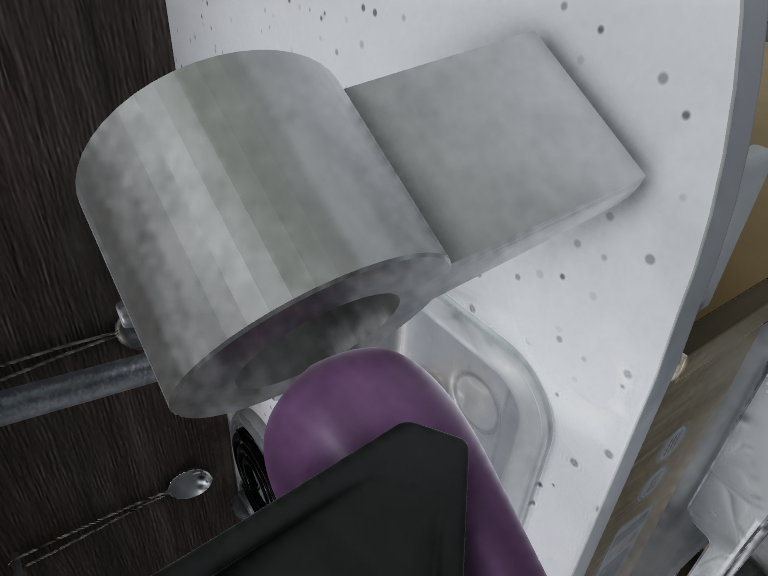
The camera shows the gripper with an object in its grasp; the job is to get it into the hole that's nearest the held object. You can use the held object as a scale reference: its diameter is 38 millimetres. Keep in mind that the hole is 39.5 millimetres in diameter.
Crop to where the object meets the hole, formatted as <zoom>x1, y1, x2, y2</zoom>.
<zoom>90, 110, 550, 570</zoom>
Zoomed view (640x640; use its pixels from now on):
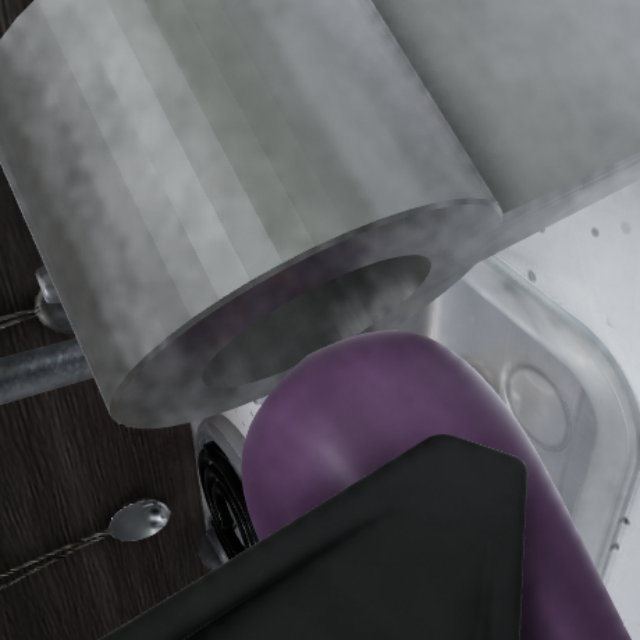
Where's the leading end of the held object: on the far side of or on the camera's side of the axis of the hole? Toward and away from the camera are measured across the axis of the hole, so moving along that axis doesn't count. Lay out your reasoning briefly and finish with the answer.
Leading end at (309, 353), hole at (321, 324)
Gap along the axis ≈ 5.4 mm
Pushed straight in, it lands at (293, 321)
Its miss has a component of 16.1 px towards the camera
Scale that way ≈ 1.66 px/mm
Offset = 16.1 / 1.66 = 9.7 mm
So: Camera's side
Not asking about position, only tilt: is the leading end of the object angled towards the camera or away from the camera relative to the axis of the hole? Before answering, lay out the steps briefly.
Leading end at (309, 353)
10 mm back along its center line: (347, 412)
If it were straight, that would be at (342, 415)
The difference has a component of 0.3 px away from the camera
At about 0.99 px/mm, that's 0.3 / 0.99 = 0.3 mm
Its back end leans asin(0.3 / 10) = 2° that way, so its leading end points towards the camera
So: Towards
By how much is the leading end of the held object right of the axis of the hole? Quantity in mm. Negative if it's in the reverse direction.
-3.5
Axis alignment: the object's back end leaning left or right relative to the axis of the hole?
Right
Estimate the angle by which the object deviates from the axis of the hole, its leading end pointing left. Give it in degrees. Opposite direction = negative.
+5
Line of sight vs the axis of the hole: 76°
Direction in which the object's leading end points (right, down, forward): [-0.55, -0.80, 0.23]
